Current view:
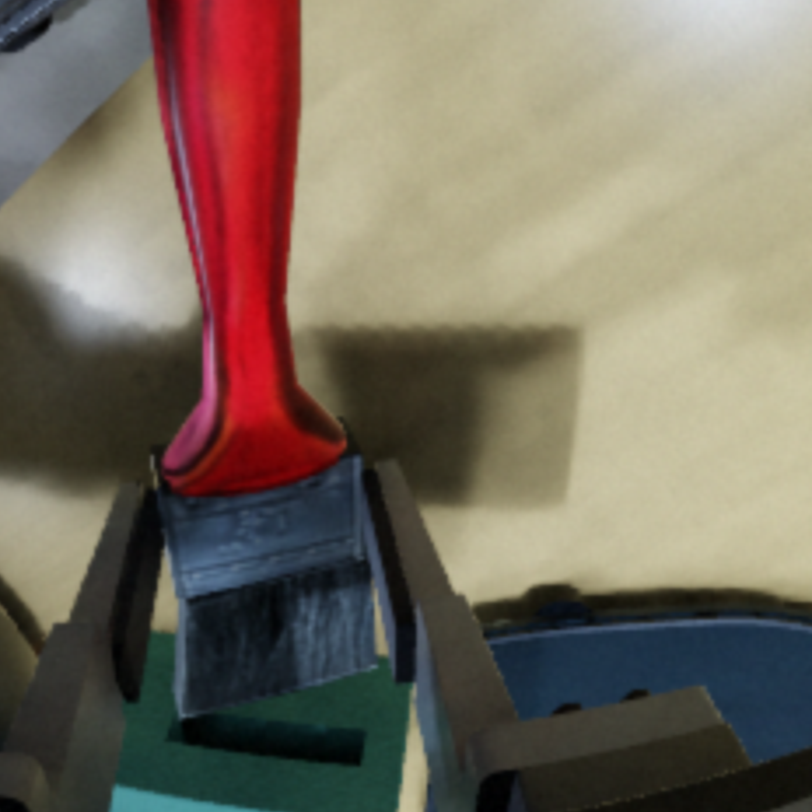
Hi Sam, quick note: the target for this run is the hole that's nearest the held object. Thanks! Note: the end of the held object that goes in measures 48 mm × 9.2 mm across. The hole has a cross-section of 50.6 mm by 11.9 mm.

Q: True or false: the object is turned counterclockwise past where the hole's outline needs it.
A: True

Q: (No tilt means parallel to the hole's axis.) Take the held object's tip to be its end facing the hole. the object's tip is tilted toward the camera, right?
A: no

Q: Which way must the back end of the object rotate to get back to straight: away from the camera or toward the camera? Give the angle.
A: Away from the camera, 5°

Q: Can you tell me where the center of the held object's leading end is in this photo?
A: x=275, y=680

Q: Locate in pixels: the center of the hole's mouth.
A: x=265, y=737

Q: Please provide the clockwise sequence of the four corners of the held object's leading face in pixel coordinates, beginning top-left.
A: x=173, y=689, x=364, y=640, x=377, y=668, x=180, y=719

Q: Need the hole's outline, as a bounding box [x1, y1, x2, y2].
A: [164, 706, 366, 767]

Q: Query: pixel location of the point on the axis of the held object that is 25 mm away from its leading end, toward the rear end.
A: x=269, y=616

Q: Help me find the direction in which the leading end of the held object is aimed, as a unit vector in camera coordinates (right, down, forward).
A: [0.09, 0.84, 0.53]

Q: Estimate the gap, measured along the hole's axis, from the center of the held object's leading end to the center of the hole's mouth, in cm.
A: 2.33 cm

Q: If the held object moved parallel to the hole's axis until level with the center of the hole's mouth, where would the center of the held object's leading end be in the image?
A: x=279, y=736

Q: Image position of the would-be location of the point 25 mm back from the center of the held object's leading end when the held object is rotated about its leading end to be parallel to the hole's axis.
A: x=270, y=608
